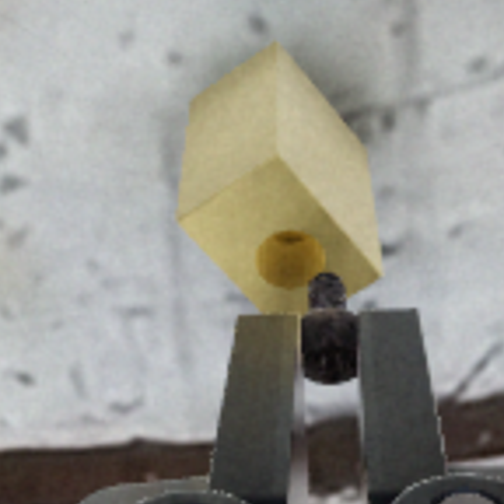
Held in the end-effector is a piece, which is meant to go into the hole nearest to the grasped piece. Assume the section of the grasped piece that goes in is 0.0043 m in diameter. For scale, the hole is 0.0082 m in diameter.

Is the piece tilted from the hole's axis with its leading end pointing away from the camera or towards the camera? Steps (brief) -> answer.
If it were straight, the piece would be seen about 34° from end-on
It's seen about 31° from end-on
Its rear end leans 34 - 31 = 3° towards the camera, so its leading end points away from the camera
Answer: away

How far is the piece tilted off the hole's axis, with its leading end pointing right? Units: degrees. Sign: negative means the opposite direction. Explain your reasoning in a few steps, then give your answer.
Leading end at (324, 275)
10 mm back along its center line: (327, 322)
If it were straight, that would be at (328, 326)
The difference has a component of 0.2 px left
At about 9.04 px/mm, that's 0.2 / 9.04 = 0.0 mm
Its rear end leans asin(0.0 / 10) = 0° that way
Answer: 0

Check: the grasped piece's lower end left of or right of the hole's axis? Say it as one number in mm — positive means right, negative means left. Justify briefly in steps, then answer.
Leading end at (324, 275), hole at (290, 260)
Gap along the axis ≈ 1.4 mm
Pushed straight in, it lands at (324, 269)
Its miss has a component of 33.8 px right
Scale that way ≈ 8.48 px/mm
Offset = 33.8 / 8.48 = 4.0 mm
Answer: 4.0
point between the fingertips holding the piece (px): (332, 393)
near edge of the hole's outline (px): (288, 230)
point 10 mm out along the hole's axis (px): (291, 310)
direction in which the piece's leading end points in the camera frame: [-0.02, -0.53, 0.85]
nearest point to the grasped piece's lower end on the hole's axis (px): (290, 266)
